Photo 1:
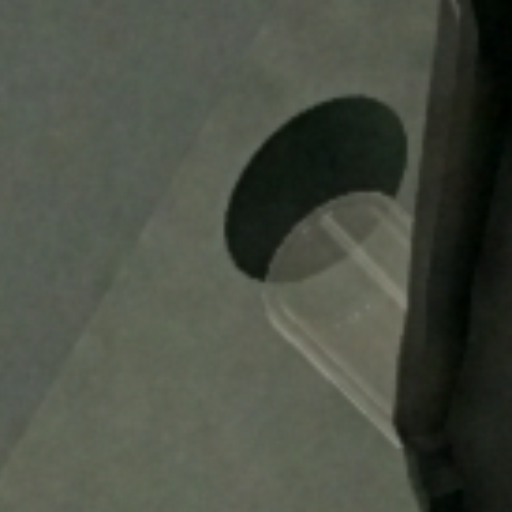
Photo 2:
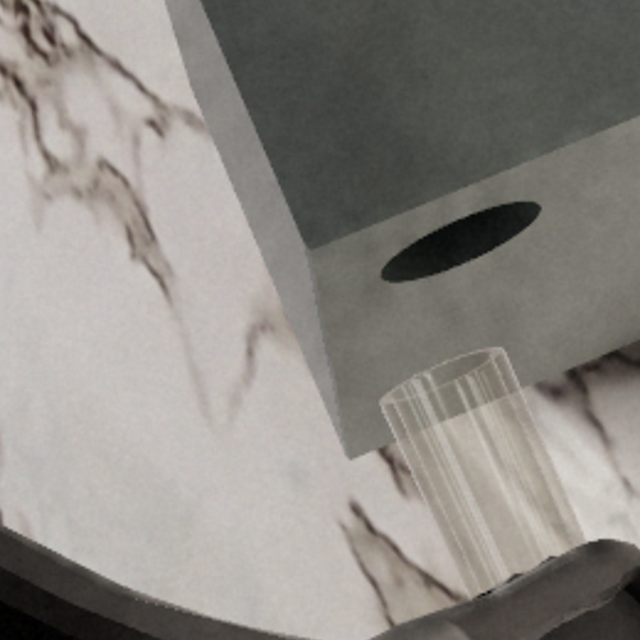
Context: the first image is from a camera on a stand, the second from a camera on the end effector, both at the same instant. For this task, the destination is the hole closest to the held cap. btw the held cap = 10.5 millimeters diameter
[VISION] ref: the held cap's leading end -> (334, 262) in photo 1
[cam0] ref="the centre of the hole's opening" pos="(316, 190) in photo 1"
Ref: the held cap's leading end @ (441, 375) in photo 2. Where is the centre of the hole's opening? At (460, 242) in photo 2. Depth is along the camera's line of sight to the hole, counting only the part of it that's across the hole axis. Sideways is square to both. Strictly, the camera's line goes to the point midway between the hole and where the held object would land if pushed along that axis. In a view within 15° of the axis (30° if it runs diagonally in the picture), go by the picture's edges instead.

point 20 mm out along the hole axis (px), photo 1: (501, 367)
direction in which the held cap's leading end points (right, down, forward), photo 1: [-0.52, -0.55, 0.65]
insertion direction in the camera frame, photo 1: [-0.53, -0.53, 0.66]
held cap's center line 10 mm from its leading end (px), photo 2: (494, 494)
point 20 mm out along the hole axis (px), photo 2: (566, 476)
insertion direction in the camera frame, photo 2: [-0.38, -0.88, 0.29]
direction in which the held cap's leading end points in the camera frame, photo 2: [-0.39, -0.88, 0.27]
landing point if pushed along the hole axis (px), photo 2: (395, 271)
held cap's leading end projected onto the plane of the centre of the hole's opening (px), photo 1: (251, 182)
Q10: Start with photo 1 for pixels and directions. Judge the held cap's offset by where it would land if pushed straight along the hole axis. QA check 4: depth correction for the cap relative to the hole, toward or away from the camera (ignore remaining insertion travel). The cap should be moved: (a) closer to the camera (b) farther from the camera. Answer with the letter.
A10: b
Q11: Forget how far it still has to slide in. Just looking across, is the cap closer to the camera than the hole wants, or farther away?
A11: closer
